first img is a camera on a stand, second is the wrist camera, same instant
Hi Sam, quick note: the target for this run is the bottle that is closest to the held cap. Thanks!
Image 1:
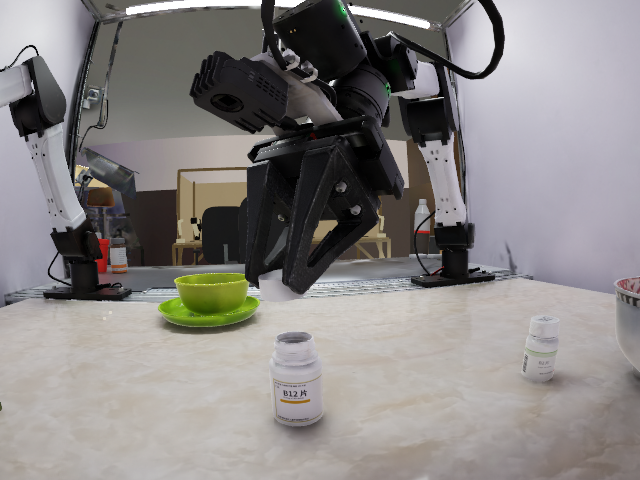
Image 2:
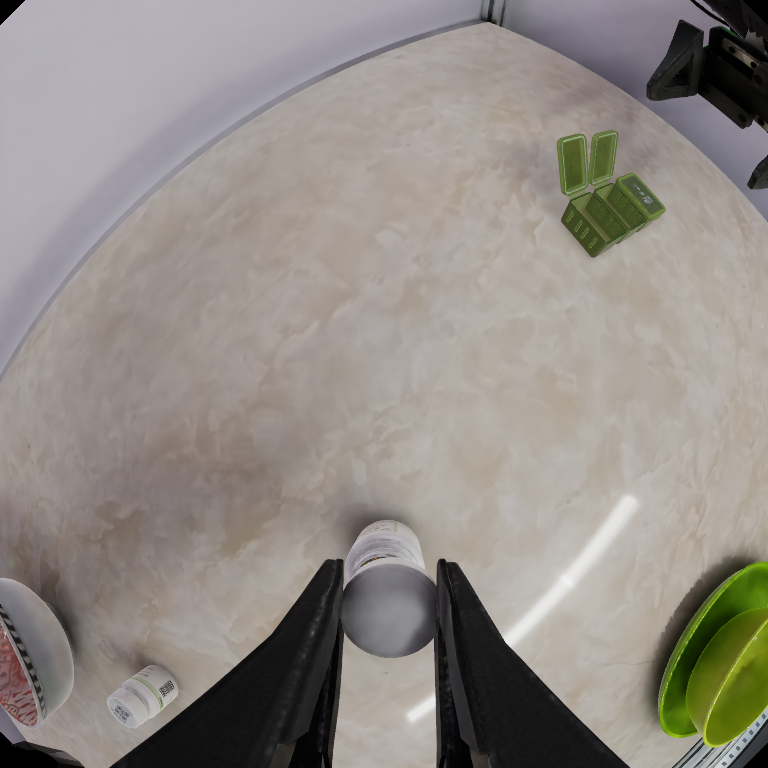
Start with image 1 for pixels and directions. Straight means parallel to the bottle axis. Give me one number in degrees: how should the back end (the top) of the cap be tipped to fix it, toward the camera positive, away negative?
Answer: -5°
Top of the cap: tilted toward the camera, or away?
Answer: Toward
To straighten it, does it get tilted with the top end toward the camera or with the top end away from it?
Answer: Top away
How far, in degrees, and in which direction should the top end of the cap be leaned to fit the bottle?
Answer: 5° to the right
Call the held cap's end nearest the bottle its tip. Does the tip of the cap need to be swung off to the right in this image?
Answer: No.
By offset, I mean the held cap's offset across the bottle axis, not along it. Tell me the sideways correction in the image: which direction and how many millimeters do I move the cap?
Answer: Right, 4.9 mm
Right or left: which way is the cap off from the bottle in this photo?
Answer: It's off to the left.
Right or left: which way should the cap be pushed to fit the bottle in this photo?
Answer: It should be pushed to the right.
